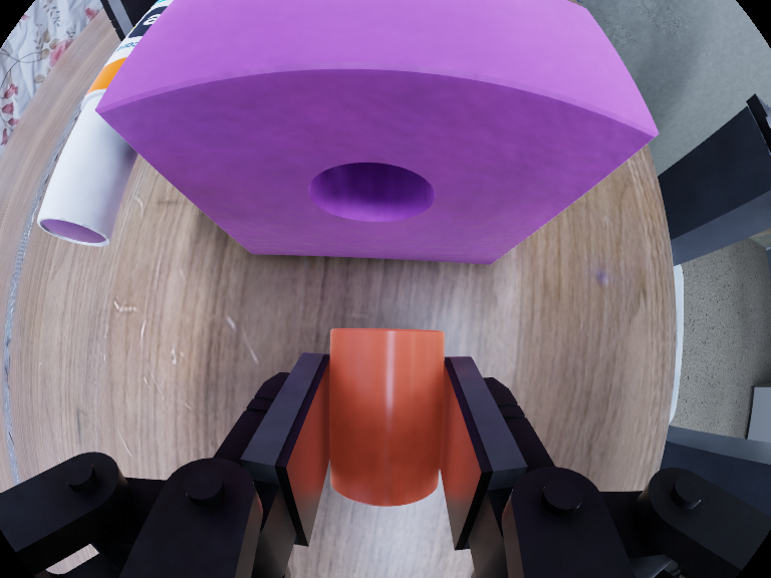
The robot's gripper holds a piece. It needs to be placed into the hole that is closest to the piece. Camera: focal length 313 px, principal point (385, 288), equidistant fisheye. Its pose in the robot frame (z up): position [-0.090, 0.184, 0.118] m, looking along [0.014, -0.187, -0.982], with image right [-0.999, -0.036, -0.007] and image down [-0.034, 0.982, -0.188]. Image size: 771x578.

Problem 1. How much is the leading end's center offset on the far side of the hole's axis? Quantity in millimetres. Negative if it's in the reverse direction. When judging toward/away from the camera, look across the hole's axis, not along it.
2.7

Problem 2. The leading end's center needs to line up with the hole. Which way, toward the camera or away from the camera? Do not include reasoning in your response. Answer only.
toward

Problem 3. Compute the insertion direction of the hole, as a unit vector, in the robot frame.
[0.00, -1.00, 0.00]

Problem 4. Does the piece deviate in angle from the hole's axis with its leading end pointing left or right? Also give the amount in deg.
left, 1°

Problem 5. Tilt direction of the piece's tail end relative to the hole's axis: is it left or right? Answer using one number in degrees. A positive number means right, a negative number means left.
1

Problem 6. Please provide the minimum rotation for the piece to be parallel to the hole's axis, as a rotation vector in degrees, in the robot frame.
[1, 0, -1]

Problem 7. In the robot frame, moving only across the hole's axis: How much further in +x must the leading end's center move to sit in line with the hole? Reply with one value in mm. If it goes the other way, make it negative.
4.9

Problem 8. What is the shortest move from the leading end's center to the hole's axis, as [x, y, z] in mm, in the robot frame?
[4.9, 0.0, 2.9]

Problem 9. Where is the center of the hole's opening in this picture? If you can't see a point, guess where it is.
(371, 197)

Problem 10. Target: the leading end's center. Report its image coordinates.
(387, 331)

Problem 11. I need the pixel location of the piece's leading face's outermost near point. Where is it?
(390, 328)

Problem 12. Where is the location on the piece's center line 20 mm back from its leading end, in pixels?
(385, 419)

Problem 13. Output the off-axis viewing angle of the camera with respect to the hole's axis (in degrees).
63°

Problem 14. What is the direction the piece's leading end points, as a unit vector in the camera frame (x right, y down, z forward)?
[0.02, -0.99, 0.17]

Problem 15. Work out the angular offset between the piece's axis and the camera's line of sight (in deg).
88°

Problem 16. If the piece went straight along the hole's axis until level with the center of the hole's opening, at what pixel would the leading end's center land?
(391, 203)

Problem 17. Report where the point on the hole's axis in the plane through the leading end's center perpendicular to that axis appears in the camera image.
(364, 329)
